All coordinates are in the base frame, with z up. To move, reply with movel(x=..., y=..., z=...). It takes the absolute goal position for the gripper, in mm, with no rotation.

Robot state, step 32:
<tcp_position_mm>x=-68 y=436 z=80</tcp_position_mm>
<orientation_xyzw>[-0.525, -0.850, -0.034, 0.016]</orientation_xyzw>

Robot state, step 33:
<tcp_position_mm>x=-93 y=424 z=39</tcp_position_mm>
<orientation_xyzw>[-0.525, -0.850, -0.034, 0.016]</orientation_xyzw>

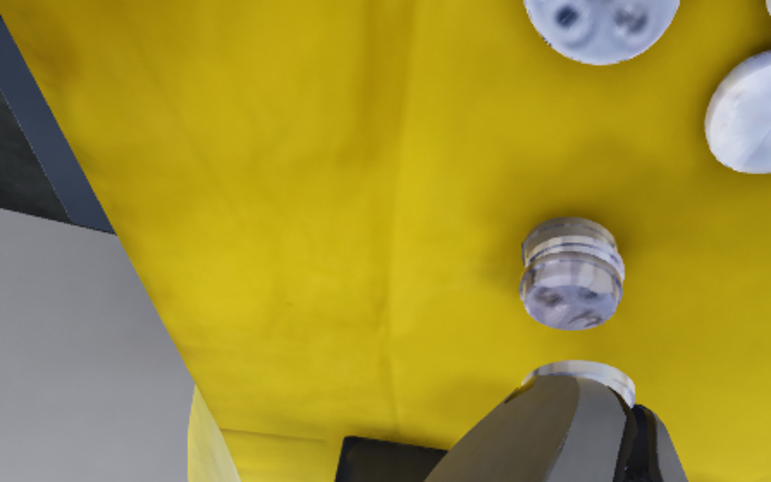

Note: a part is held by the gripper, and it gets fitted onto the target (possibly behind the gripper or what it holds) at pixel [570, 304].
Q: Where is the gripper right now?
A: x=-93 y=424 z=39

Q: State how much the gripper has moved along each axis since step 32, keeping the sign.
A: x=-25 y=-12 z=-41

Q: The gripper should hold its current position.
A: movel(x=-93, y=424, z=39)
